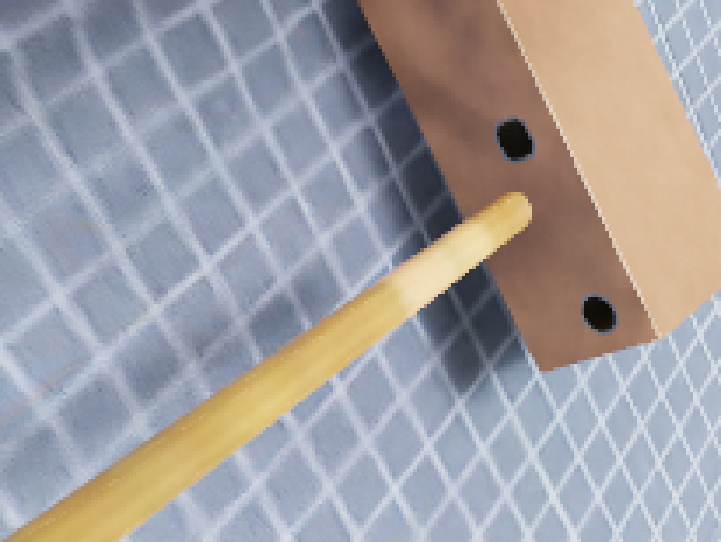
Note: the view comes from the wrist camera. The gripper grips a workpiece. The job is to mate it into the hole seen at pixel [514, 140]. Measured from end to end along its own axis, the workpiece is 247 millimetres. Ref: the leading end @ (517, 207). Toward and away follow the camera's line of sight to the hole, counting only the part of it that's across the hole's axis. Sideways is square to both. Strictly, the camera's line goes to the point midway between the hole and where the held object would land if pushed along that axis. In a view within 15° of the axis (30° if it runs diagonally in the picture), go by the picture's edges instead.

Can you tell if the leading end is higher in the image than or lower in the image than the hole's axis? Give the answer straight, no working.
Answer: lower

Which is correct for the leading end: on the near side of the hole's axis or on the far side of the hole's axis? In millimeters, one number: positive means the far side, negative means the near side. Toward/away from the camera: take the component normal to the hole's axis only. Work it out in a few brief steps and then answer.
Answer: Leading end at (517, 207), hole at (514, 140)
Gap along the axis ≈ 20.8 mm
Pushed straight in, it lands at (578, 172)
Its miss has a component of 40.8 px to the near side
Scale that way ≈ 3.8 px/mm
Offset = 40.8 / 3.8 = 10.7 mm
Answer: -10.7

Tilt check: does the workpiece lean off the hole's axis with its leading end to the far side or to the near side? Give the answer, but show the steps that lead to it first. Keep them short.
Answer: If it were straight, the workpiece would be seen about 42° from end-on
It's seen about 26° from end-on
Its back end leans 42 - 26 = 16° to the near side, so its leading end points to the far side
Answer: far side

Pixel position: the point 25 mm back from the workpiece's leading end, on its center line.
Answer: (464, 246)

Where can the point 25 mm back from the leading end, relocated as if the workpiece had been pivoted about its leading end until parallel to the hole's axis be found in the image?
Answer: (432, 257)
